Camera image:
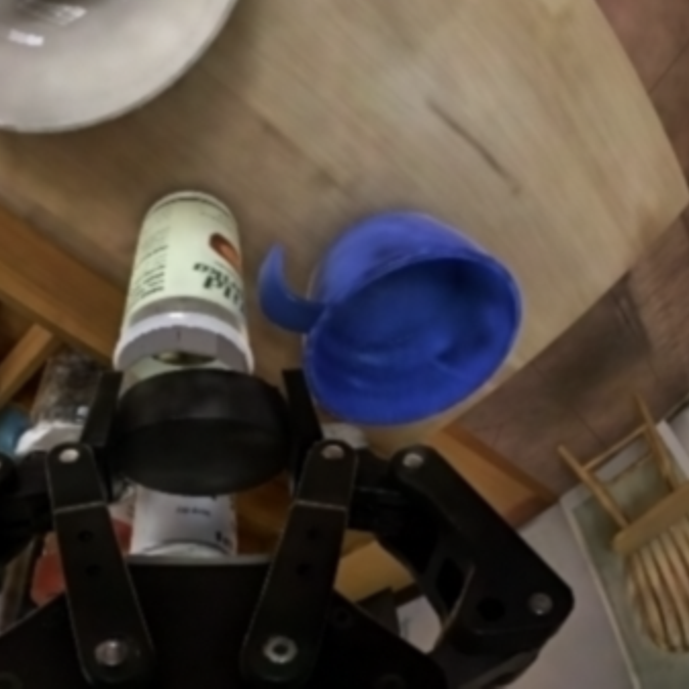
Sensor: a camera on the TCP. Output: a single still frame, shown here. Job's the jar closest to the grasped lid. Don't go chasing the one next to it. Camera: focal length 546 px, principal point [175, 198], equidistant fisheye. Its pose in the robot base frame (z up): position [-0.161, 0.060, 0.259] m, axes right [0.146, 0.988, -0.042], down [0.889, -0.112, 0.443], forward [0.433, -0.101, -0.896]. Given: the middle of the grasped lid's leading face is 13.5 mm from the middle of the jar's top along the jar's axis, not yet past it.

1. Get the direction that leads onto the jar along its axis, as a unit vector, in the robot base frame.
[0.00, 0.00, -1.00]
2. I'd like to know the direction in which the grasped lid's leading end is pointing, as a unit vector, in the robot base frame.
[-0.16, 0.01, -0.99]
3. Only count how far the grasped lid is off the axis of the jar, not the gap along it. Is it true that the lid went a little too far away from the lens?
No
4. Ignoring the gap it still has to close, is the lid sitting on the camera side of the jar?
Yes
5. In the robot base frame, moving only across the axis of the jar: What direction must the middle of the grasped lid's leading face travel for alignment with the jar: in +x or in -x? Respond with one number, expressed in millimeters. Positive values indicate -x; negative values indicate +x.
-5.6
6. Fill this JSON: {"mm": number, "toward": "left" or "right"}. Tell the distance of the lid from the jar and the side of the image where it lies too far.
{"mm": 6.4, "toward": "right"}
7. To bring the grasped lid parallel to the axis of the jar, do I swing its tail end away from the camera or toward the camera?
Toward
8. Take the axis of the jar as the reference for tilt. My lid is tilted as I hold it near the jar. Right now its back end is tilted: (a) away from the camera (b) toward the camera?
a
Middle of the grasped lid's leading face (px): [201, 417]
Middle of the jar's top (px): [181, 399]
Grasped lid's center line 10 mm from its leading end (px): [201, 446]
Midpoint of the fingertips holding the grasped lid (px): [201, 391]
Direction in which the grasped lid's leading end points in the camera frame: [0.03, -0.58, 0.81]
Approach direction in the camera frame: [0.04, -0.44, 0.90]
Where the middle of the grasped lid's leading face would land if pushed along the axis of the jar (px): [202, 385]
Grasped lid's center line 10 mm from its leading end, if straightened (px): [201, 443]
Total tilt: 9°
